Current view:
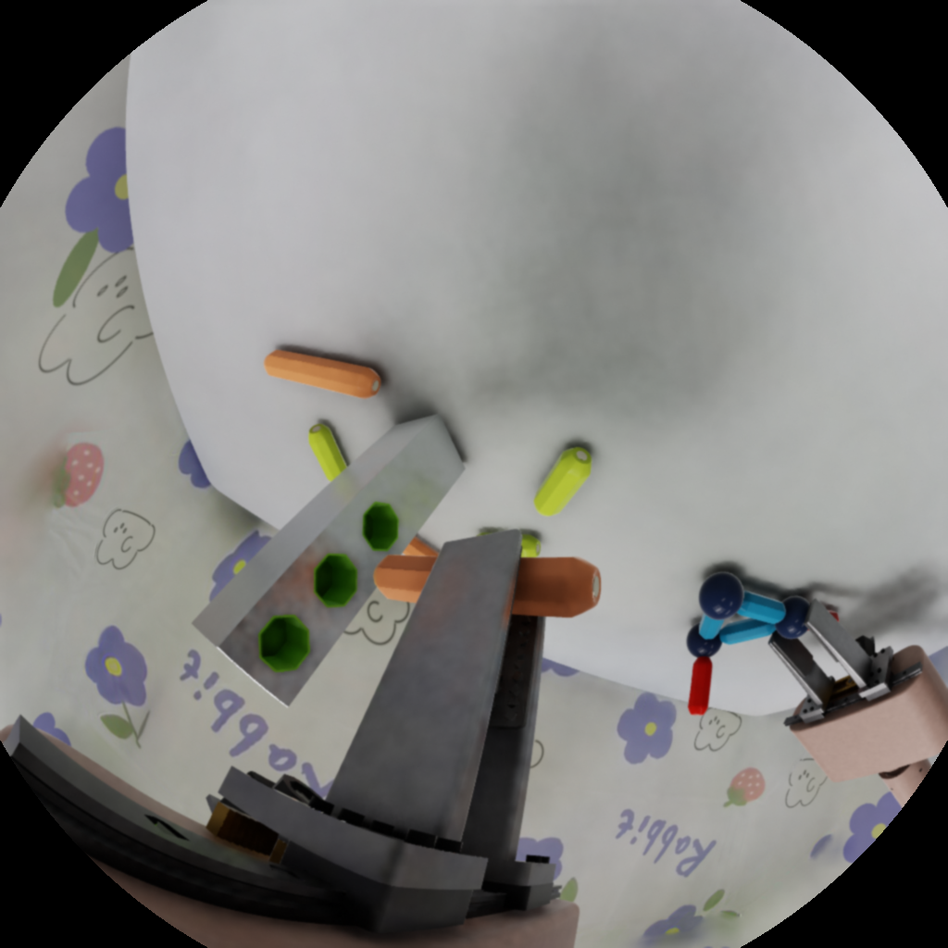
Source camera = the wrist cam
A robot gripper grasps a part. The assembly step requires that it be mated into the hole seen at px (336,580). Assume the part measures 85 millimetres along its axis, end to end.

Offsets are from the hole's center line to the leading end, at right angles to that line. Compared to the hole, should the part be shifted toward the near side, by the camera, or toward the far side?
Toward the near side, 12.8 mm.
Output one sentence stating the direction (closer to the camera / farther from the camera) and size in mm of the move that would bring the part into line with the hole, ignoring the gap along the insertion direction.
Move it 12.8 mm closer to the camera.
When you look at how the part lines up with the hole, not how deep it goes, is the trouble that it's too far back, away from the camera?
Yes
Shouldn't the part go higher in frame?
No
